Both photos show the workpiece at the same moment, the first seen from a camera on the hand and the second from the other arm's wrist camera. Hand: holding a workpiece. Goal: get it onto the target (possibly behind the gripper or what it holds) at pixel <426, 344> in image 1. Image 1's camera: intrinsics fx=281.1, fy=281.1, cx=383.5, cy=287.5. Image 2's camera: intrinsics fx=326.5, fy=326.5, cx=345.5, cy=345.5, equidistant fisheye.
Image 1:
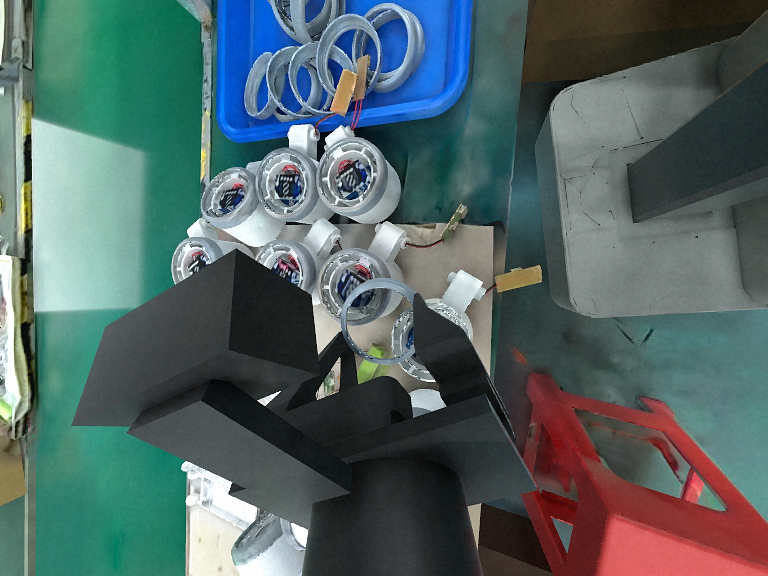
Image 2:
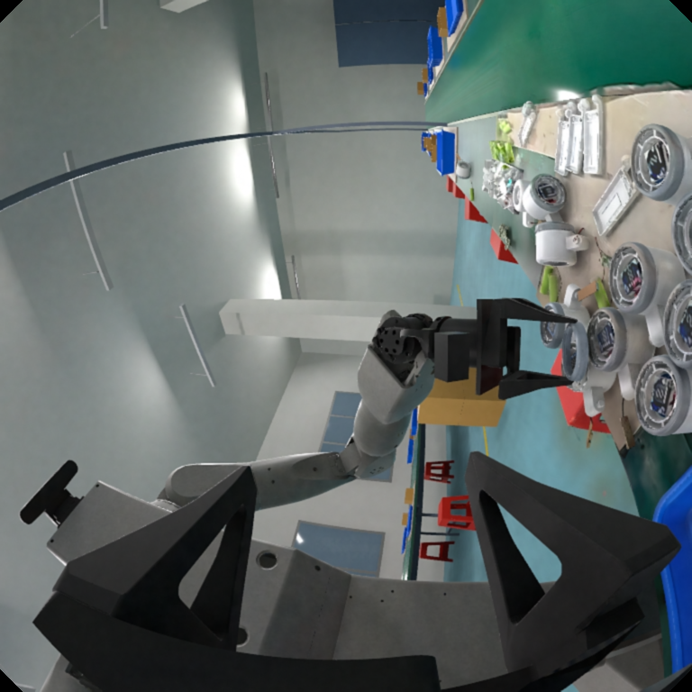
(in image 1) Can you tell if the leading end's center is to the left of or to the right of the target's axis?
Left
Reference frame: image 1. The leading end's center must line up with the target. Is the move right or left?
Right
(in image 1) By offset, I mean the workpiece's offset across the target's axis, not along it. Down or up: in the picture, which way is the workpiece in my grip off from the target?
up
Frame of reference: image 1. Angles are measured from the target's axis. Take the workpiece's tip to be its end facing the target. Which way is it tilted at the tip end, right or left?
left
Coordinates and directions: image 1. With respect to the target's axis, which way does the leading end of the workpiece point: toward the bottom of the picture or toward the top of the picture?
Up
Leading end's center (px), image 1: (384, 320)
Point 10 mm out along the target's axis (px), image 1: (424, 348)
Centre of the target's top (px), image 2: (571, 365)
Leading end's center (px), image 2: (578, 351)
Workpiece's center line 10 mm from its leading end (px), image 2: (570, 351)
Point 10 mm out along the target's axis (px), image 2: (563, 364)
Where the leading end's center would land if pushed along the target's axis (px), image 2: (585, 352)
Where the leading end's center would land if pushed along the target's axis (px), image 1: (387, 318)
